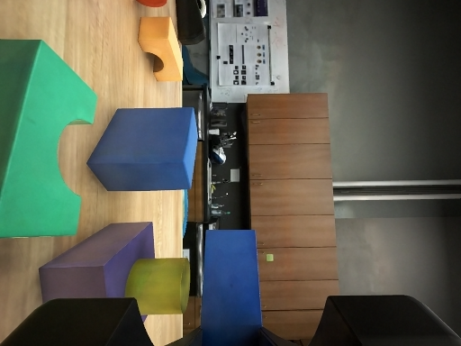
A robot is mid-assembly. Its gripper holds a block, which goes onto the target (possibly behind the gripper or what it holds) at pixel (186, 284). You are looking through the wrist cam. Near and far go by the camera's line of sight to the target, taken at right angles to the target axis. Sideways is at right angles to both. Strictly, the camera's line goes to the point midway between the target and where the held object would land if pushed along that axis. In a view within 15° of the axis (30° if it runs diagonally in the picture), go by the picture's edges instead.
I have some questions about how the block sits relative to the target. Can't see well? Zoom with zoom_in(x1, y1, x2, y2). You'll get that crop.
zoom_in(140, 186, 300, 346)
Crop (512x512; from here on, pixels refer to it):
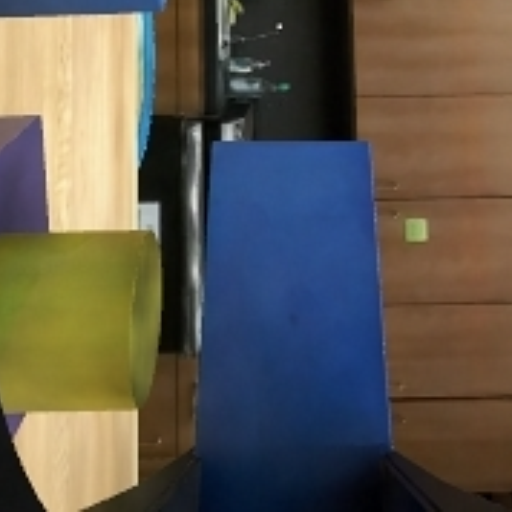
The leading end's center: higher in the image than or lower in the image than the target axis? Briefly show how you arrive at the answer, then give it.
Leading end at [216, 338], target at [148, 314]
Gap along the axis ≈ 16.0 mm
Pushed straight on, it lands at [151, 339]
Its miss has a component of 25.5 px toward the bottom of the picture
Scale that way ≈ 4.68 px/mm
Offset = 25.5 / 4.68 = 5.4 mm
=> Lower
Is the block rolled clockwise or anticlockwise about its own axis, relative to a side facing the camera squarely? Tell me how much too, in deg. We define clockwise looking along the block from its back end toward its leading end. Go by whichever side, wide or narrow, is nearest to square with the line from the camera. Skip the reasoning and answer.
3° clockwise
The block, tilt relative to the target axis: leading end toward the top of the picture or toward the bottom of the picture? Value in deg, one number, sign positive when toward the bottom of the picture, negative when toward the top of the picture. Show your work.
Leading end at [216, 338]
30 mm back along its center line: [338, 337]
If it were straight, that would be at [338, 334]
The difference has a component of 2.4 px toward the bottom of the picture
At about 4.66 px/mm, that's 2.4 / 4.66 = 0.5 mm
Its back end leans asin(0.5 / 30) = 1° that way, so its leading end points toward the top of the picture
=> -1
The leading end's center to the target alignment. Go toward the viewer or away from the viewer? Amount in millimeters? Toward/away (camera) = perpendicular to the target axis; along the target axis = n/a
Hard to tell from this view: probably between 18.0 mm toward and 3.0 mm toward. A closer look or another angle would help.
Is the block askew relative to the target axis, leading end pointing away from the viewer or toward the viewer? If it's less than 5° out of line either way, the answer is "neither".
neither
